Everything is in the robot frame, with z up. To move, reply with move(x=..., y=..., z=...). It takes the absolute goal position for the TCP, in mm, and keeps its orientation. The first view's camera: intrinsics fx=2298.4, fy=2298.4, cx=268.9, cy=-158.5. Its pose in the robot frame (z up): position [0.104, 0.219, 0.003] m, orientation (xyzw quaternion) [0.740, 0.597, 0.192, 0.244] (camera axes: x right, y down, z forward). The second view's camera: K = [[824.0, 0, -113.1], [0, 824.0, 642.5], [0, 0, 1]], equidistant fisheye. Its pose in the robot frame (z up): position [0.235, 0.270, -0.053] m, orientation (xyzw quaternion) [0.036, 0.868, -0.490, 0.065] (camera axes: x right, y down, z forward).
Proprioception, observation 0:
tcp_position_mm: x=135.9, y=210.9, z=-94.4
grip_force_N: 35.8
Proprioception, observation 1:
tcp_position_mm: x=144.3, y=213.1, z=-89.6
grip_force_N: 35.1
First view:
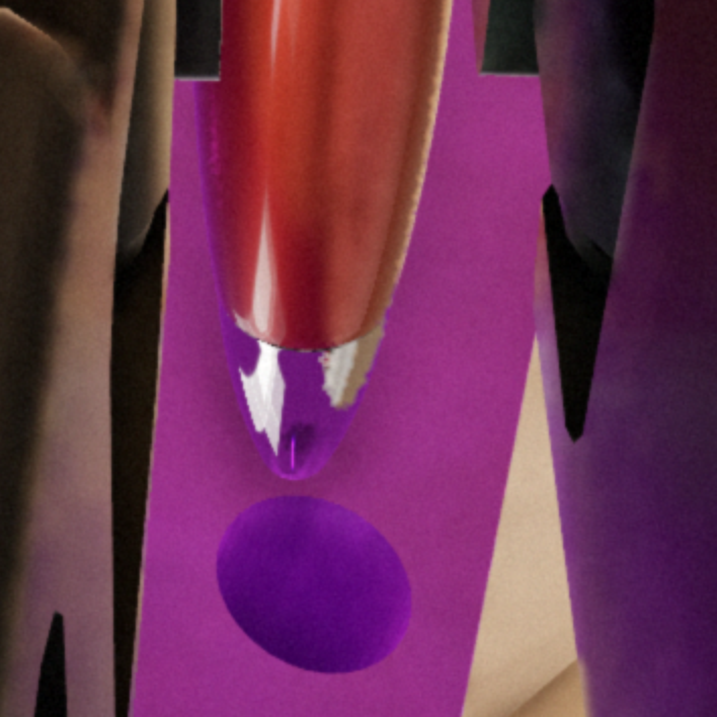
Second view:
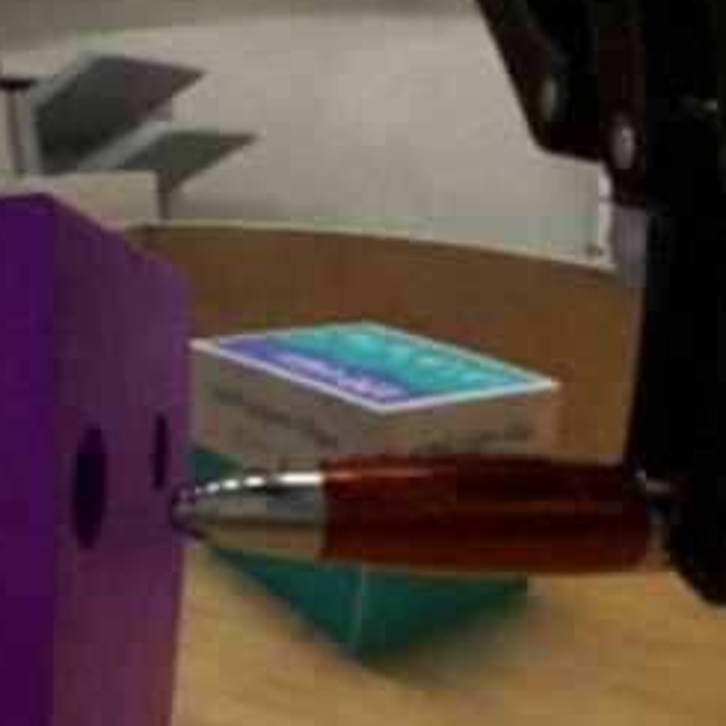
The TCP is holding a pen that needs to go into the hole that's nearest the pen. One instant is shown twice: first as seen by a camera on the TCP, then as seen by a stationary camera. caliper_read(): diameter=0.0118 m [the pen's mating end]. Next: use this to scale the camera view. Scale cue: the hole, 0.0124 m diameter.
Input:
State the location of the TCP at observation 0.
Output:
x=135.9, y=210.9, z=-94.4
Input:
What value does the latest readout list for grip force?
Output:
35.1 N
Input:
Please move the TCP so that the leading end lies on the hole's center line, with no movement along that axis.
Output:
move(x=145.9, y=216.1, z=-86.5)
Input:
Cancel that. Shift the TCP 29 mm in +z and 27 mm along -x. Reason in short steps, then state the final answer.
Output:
Now at x=144.3, y=213.1, z=-89.6
Move by x=-27.0, y=0.0, z=29.0
x: 144.3 - 27.0 = 117.3
y: 213.1 + 0.0 = 213.1
z: -89.6 + 29.0 = -60.6
=> move(x=117.3, y=213.1, z=-60.6)
